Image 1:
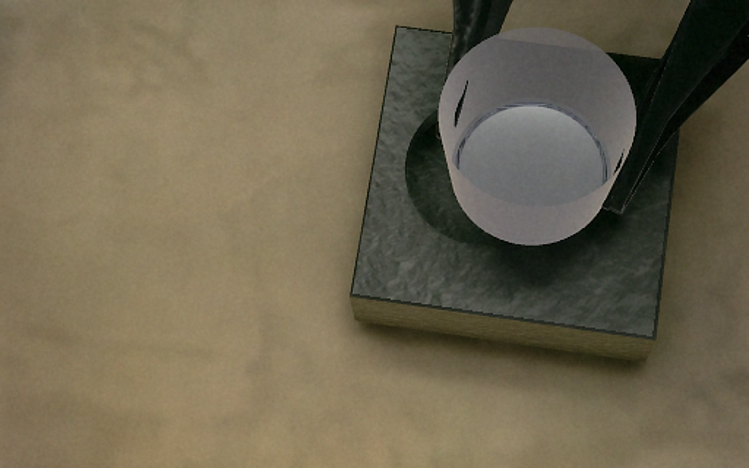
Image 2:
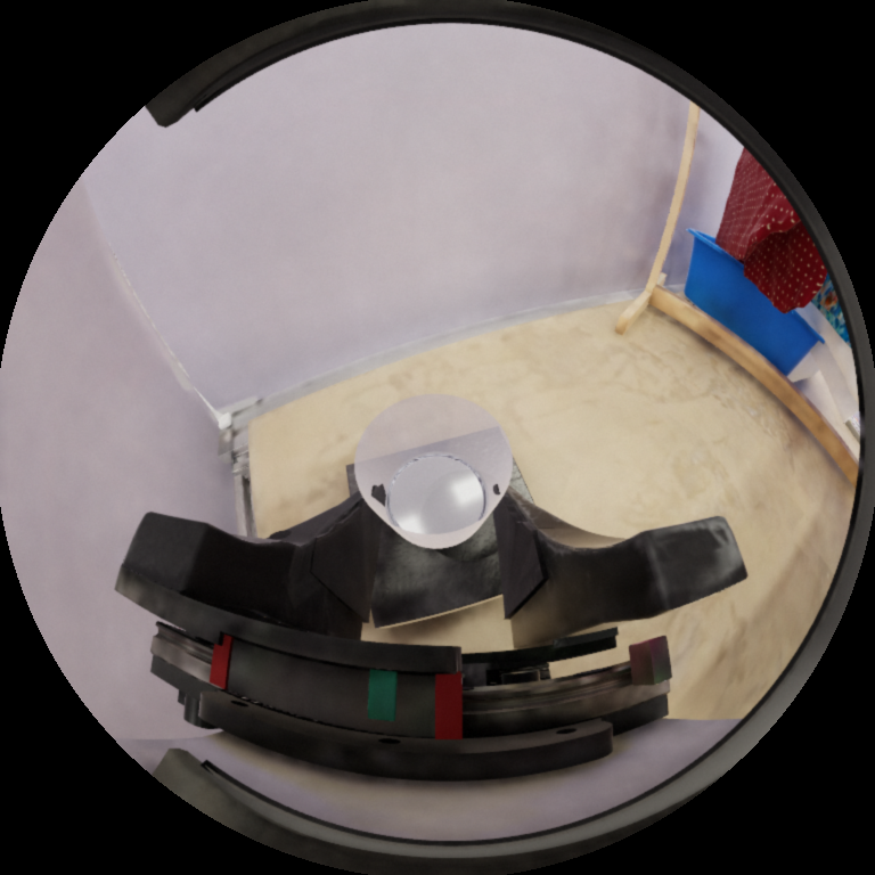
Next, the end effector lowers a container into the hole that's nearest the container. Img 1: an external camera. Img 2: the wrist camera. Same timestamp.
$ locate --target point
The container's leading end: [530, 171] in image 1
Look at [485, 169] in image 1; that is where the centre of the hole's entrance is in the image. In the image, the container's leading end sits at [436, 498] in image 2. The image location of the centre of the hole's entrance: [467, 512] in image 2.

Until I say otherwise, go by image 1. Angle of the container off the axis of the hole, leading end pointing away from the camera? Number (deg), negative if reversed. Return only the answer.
-3.0

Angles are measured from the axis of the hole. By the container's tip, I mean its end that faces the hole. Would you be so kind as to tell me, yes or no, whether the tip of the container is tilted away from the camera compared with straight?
No

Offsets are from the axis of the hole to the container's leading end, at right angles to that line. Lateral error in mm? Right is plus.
15.3 mm

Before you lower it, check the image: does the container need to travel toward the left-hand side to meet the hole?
Yes

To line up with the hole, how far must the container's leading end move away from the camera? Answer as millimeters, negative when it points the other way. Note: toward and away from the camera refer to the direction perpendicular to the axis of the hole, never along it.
+6.4

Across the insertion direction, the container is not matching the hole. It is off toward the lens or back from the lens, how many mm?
Toward the lens, 6.4 mm.
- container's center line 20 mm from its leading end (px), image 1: [533, 148]
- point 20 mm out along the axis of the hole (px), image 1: [486, 149]
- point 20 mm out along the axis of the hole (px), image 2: [469, 498]
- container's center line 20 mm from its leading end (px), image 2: [435, 482]
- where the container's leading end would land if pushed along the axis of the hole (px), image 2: [438, 511]
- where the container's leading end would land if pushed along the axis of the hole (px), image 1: [528, 190]
